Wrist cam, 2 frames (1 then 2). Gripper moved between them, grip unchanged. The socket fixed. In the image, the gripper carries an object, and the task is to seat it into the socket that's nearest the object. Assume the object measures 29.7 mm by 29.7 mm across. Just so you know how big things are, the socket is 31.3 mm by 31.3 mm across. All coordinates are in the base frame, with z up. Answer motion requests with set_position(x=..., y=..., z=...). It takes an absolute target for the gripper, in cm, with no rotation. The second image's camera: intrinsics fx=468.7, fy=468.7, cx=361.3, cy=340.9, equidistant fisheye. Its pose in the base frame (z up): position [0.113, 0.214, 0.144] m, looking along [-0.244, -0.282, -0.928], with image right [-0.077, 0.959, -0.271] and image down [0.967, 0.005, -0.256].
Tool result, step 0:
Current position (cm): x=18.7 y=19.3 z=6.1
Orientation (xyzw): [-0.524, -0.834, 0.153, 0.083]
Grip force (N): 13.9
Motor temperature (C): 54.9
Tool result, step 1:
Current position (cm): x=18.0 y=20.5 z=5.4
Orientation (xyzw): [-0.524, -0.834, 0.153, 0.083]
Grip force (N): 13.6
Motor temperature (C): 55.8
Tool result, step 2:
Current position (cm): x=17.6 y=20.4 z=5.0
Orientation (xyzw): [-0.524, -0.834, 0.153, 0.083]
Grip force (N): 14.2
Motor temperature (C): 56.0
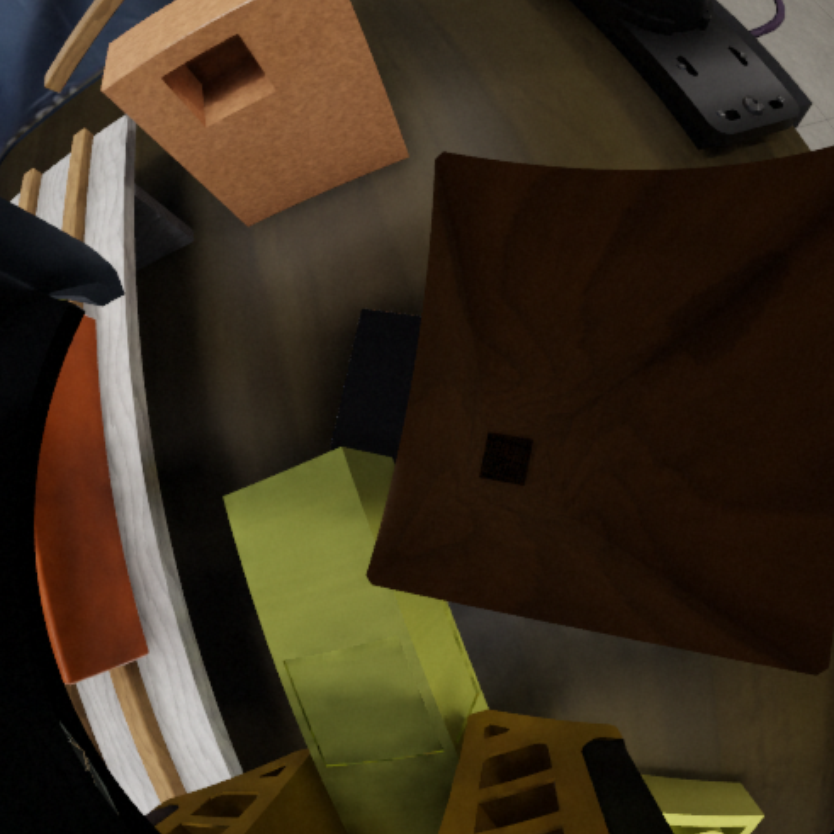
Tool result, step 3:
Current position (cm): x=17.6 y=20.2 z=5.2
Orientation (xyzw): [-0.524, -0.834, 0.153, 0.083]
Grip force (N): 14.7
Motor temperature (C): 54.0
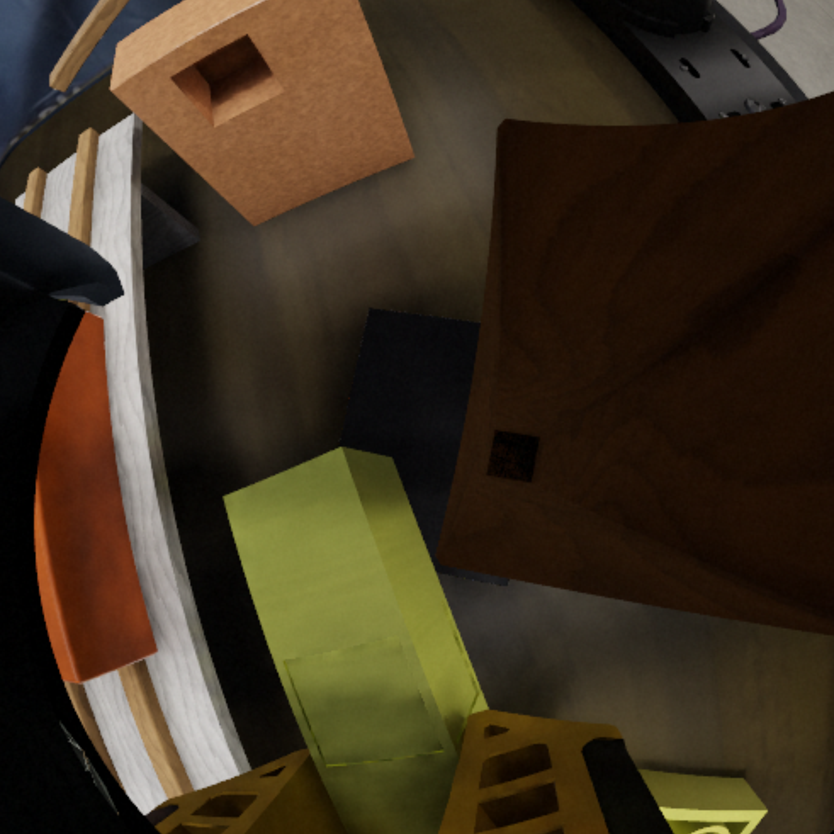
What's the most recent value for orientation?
[-0.524, -0.834, 0.153, 0.083]

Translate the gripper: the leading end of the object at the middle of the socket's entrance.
set_position(x=4.8, y=15.3, z=5.2)

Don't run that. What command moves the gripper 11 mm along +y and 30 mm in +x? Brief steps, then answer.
Now at x=17.6 y=20.2 z=5.2
Move by x=3.0 y=1.1 z=0.0
x: 17.6 + 3.0 = 20.6
y: 20.2 + 1.1 = 21.3
z: 5.2 + 0.0 = 5.2
Answer: set_position(x=20.6, y=21.3, z=5.2)

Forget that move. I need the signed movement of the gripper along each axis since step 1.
x=-0.4 y=-0.3 z=-0.2
